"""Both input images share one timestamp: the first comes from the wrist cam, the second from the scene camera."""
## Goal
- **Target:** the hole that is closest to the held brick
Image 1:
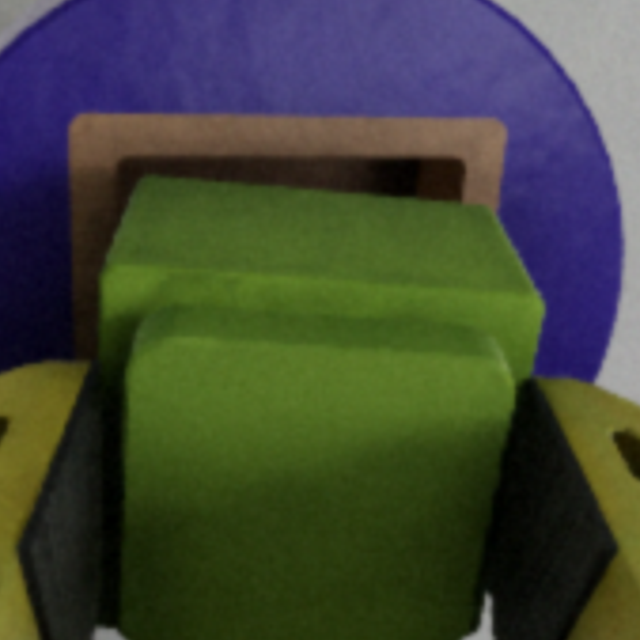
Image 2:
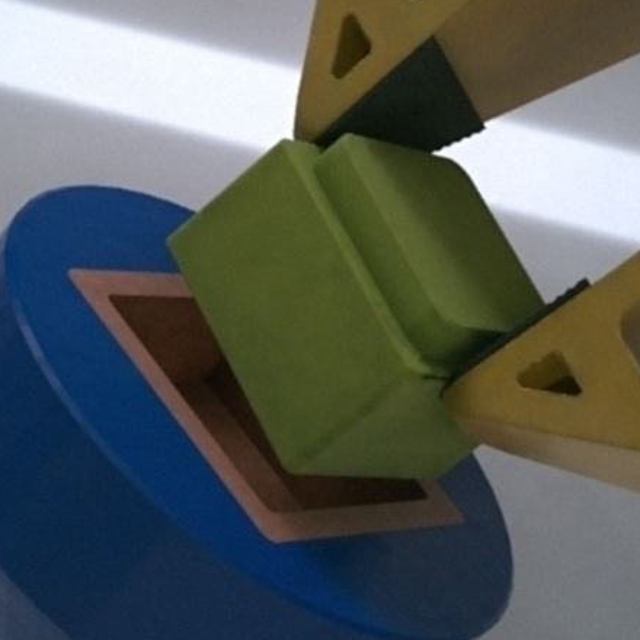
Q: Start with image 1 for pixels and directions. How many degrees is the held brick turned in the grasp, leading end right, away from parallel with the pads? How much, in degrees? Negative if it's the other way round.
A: 0

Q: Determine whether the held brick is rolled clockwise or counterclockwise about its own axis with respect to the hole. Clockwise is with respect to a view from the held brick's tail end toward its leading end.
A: clockwise

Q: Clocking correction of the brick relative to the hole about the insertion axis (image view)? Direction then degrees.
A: CCW 3 deg

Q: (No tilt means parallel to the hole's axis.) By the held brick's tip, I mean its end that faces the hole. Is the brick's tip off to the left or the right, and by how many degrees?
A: The right, 9°

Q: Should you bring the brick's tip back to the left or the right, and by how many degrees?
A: The left, 9°
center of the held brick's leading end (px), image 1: (303, 348)
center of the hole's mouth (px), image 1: (291, 318)
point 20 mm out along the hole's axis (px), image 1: (334, 423)
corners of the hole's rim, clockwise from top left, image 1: (115, 156), (467, 156), (435, 450), (118, 477)
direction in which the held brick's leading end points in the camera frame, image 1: [-0.10, -0.36, 0.93]
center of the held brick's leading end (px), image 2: (303, 362)
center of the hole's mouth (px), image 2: (271, 399)
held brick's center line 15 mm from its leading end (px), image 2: (396, 286)
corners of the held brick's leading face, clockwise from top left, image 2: (161, 237), (319, 263), (439, 480), (285, 474)
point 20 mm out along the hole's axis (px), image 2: (375, 277)
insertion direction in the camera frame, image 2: [-0.59, 0.71, 0.38]
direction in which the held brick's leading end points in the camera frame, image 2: [-0.70, 0.59, 0.41]
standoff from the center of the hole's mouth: 0.61 cm
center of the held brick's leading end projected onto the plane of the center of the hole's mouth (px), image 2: (272, 398)
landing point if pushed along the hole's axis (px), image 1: (292, 320)
